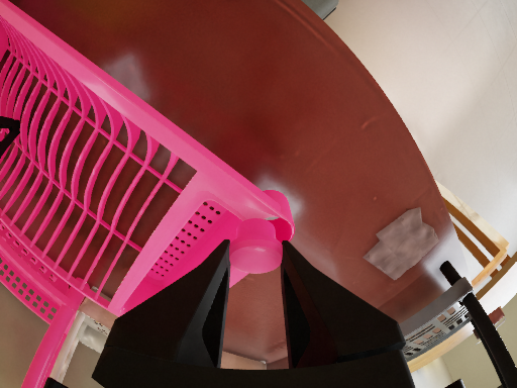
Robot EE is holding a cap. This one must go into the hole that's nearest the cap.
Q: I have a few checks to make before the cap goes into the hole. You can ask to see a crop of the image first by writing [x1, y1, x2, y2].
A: [190, 150, 330, 290]
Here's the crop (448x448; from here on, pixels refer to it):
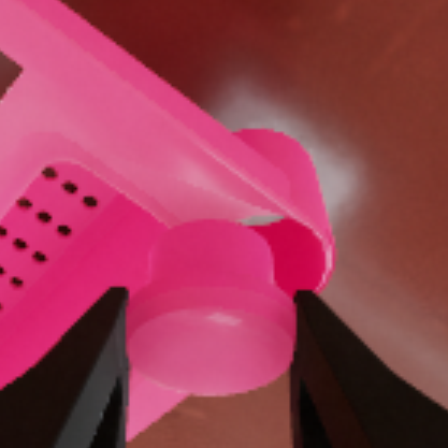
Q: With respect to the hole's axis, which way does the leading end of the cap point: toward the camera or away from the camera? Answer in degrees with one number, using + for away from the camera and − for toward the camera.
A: -13
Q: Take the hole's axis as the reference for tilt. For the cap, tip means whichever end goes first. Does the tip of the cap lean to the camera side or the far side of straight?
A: It leans to the camera side, by 13°.
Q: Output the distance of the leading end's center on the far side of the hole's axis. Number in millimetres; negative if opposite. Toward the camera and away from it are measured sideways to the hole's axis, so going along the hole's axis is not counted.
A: -7.4
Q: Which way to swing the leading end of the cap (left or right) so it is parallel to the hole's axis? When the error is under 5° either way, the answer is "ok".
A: ok
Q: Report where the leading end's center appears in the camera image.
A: (210, 260)
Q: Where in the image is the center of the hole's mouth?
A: (265, 265)
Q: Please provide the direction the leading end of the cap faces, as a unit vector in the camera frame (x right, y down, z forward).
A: [-0.01, -0.66, 0.76]
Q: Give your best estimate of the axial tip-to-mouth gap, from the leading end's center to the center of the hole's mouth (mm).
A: 7.0 mm
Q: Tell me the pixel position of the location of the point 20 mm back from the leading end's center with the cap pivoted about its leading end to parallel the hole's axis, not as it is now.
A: (211, 338)
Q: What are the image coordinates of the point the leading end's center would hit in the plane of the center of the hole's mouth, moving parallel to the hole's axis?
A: (210, 237)
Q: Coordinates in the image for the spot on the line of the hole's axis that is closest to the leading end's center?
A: (268, 289)
